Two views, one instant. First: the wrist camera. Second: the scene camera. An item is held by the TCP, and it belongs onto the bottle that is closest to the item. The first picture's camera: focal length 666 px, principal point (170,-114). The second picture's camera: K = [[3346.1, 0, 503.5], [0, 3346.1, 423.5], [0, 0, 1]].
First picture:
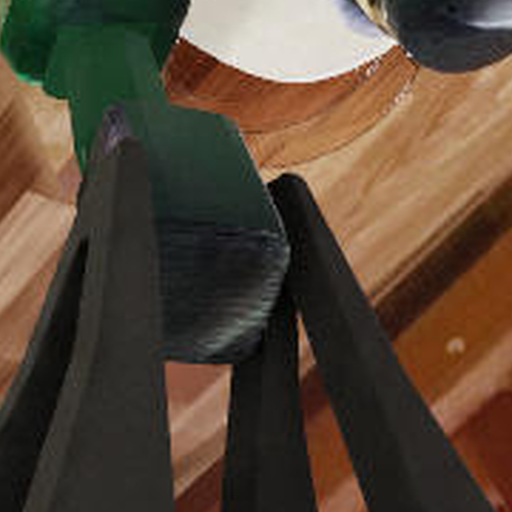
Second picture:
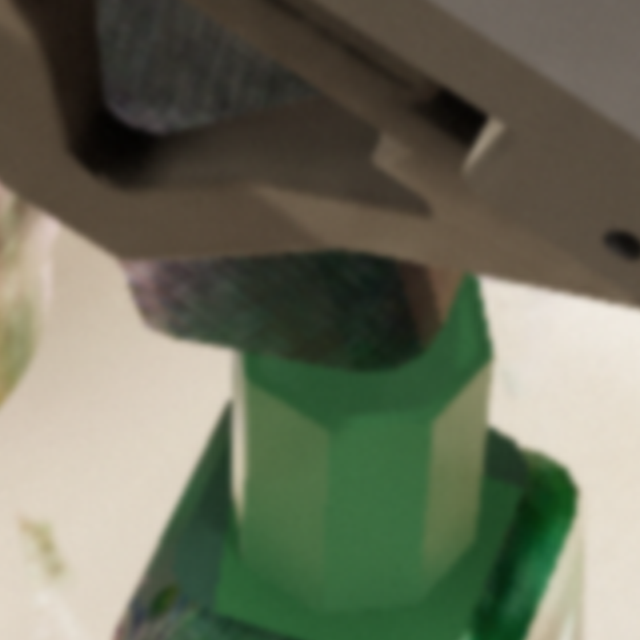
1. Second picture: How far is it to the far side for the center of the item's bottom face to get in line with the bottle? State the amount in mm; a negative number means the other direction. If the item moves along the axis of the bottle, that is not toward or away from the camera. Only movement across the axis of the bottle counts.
-4.6

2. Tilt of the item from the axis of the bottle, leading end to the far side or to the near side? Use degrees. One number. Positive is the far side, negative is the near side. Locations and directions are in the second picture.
2

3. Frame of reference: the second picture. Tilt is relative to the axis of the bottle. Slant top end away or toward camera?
away

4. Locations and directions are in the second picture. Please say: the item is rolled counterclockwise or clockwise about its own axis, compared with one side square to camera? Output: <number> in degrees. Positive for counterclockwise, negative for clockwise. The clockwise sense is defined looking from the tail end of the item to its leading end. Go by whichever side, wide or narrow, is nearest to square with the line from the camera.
-34

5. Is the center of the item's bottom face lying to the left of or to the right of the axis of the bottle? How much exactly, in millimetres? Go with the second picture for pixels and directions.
left, 4.0 mm
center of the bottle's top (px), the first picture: (128,151)
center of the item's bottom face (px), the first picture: (159,168)
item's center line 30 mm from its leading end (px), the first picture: (192,284)
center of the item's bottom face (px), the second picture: (322,216)
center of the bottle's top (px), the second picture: (363,325)
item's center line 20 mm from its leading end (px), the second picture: (272,70)
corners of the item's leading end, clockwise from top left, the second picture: (230,61), (529,107), (420,383), (110,327)
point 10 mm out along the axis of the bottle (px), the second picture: (366,255)
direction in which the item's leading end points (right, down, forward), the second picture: [0.16, 0.55, 0.82]
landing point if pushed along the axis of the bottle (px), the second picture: (319,282)
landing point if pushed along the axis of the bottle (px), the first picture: (150,134)
